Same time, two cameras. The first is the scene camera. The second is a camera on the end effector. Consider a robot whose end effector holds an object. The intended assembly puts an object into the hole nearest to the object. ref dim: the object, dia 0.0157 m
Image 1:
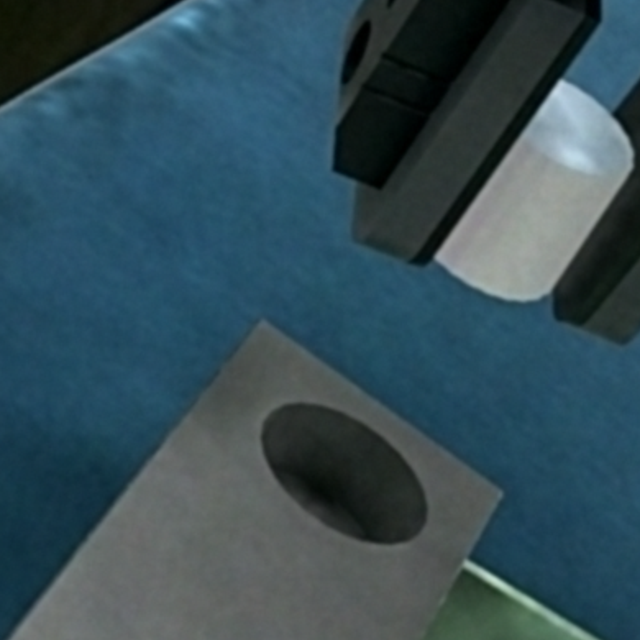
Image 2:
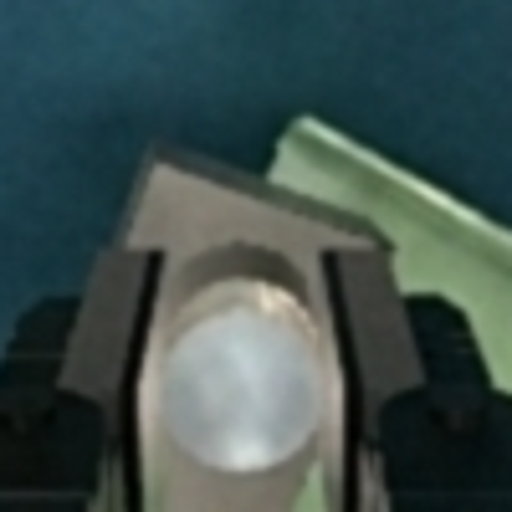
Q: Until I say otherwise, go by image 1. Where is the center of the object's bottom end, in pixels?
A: (482, 246)
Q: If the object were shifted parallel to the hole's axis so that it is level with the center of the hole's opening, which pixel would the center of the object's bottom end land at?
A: (331, 448)
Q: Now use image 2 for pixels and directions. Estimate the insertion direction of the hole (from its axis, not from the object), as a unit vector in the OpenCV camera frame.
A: [-0.10, -0.10, 0.99]
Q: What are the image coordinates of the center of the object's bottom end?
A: (240, 353)
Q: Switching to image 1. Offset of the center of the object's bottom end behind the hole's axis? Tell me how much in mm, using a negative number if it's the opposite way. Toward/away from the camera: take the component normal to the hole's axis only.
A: 2
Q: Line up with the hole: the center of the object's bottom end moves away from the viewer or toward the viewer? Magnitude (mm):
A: toward, 2 mm
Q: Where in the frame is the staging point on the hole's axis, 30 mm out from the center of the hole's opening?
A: (502, 263)
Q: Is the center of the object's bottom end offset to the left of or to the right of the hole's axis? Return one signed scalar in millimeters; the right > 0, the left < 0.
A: -3
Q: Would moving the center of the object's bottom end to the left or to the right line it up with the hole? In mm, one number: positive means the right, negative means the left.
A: 3
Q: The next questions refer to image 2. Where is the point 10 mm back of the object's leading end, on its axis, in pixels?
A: (240, 376)
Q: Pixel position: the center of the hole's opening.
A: (238, 321)
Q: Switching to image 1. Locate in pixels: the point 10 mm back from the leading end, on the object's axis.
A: (531, 170)
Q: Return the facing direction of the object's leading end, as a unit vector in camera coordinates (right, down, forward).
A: [-0.51, 0.70, 0.50]
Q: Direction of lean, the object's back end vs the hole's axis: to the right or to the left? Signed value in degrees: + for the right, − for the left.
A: -3
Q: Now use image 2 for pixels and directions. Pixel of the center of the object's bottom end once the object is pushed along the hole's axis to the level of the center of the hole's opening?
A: (225, 298)
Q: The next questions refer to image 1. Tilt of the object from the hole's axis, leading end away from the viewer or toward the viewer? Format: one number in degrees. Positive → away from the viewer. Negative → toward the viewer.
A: 1
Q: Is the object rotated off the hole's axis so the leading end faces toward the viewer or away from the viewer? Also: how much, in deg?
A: away, 1°
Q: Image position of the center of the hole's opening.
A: (345, 472)
